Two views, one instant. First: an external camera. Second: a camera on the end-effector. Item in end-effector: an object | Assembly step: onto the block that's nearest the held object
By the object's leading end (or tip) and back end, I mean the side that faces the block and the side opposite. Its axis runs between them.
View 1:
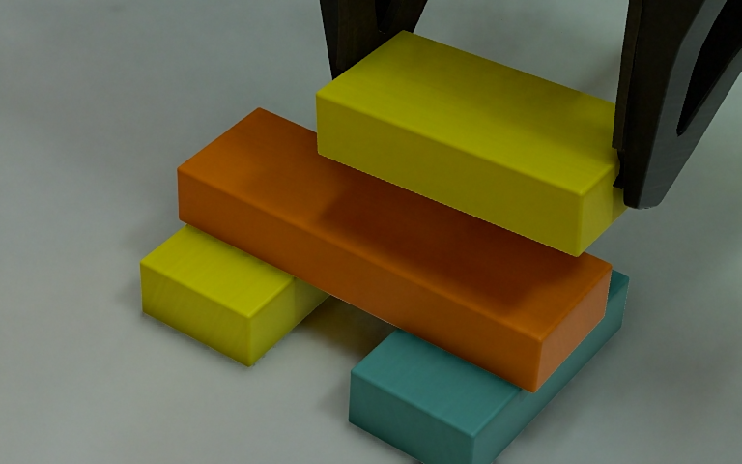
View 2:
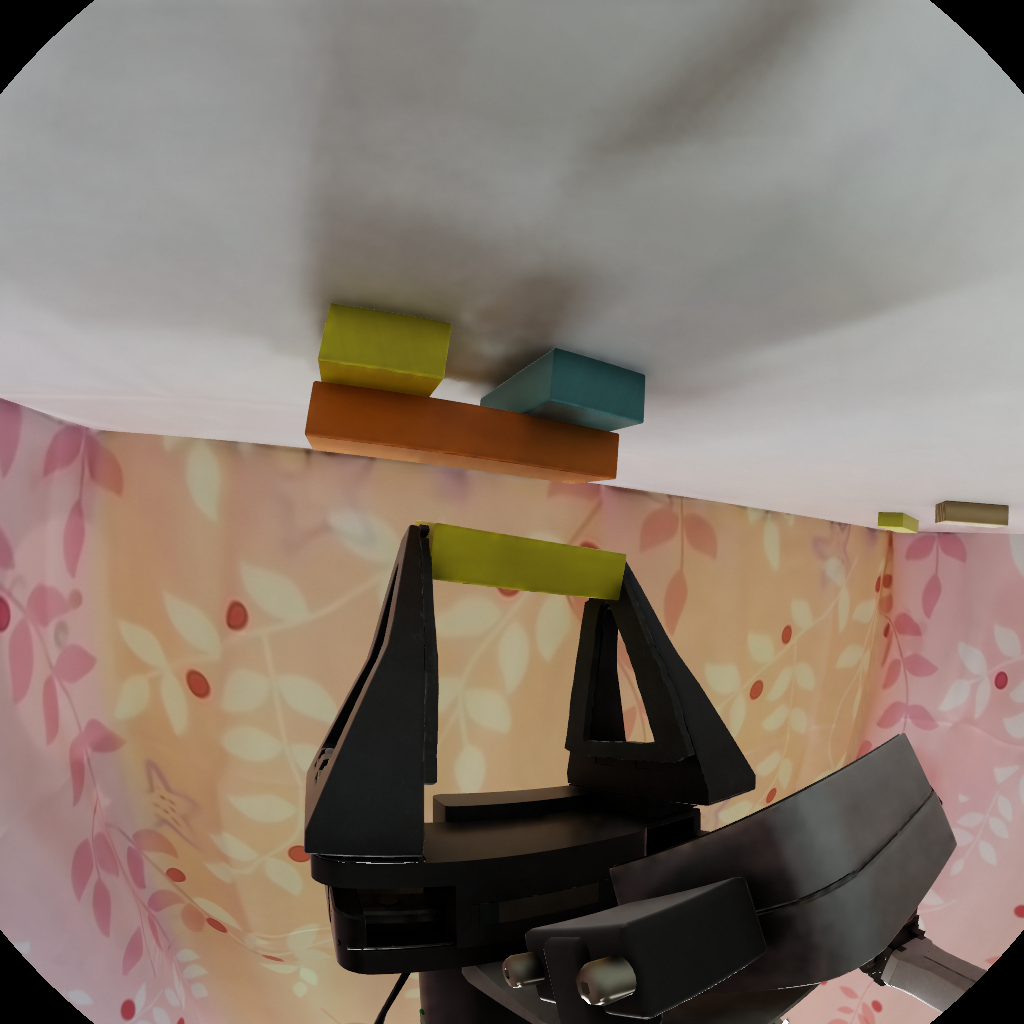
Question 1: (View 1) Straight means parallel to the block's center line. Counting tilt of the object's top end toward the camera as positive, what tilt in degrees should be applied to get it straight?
2°
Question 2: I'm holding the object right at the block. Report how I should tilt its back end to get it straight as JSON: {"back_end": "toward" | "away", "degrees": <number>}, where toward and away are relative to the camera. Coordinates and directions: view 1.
{"back_end": "toward", "degrees": 2}
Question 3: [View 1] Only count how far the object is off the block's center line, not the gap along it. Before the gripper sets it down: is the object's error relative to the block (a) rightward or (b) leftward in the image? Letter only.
a
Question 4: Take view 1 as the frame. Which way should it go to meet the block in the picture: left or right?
Left
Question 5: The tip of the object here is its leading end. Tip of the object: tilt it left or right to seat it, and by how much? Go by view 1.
Left by 3°
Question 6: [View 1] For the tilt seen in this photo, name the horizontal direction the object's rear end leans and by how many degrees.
Left, 3°
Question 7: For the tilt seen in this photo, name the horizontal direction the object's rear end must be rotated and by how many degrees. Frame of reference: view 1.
Right, 3°
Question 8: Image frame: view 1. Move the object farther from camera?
Yes
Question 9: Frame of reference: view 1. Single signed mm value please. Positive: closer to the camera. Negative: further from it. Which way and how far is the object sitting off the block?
8.6
